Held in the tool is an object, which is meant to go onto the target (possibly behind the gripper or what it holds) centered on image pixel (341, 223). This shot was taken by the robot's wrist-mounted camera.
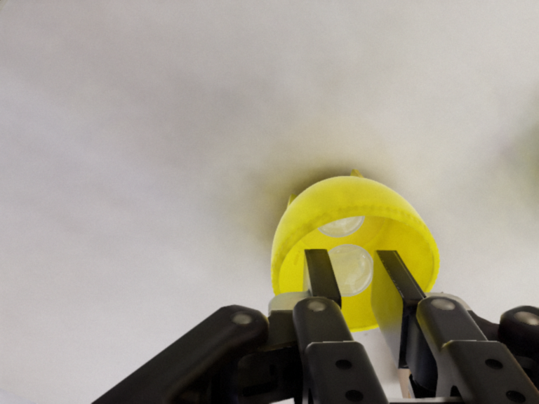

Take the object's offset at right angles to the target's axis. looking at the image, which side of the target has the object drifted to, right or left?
left
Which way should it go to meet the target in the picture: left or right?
Right
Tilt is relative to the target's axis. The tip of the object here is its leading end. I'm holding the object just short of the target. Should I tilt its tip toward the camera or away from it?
Toward the camera.
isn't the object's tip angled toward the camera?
no
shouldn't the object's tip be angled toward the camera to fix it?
yes
